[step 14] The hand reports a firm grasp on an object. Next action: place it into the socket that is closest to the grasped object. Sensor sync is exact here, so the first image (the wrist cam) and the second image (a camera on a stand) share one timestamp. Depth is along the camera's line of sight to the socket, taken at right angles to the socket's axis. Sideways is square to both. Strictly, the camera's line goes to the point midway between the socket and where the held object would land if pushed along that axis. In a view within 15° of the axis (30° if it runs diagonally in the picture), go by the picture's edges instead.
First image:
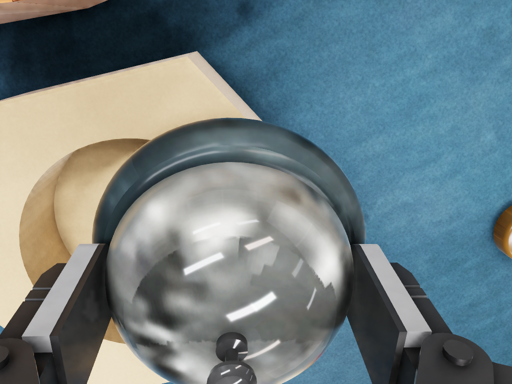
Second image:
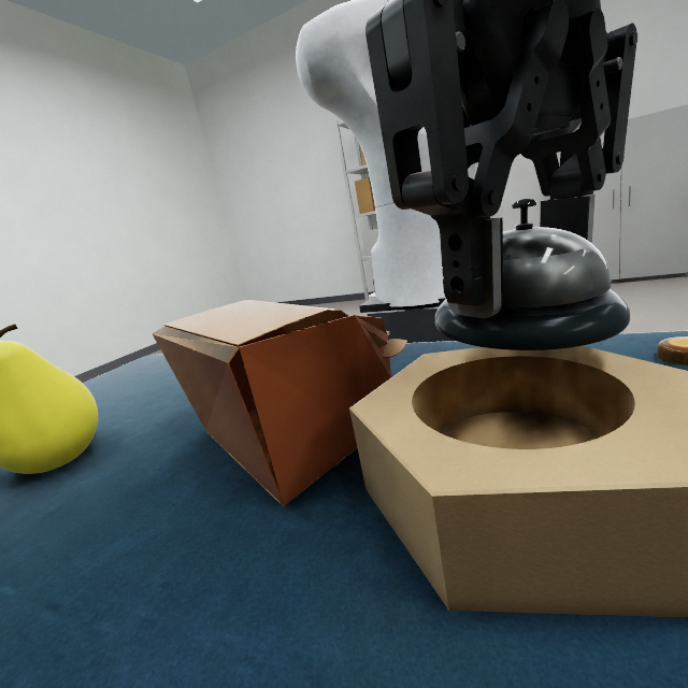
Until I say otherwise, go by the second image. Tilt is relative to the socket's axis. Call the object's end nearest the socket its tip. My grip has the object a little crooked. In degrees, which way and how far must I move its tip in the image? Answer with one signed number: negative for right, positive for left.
-3°
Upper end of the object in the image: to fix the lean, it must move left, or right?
left
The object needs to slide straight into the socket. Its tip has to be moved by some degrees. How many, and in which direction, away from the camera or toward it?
2 degrees, toward the camera.
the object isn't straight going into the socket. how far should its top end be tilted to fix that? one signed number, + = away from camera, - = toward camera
+2°
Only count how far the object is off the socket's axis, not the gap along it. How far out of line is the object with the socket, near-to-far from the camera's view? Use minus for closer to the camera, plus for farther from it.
+34.8 mm
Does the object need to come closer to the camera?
Yes.
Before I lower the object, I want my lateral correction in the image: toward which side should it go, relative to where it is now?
The left.
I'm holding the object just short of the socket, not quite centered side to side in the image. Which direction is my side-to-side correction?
Leftward.
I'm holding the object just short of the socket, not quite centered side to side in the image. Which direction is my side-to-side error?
Rightward.
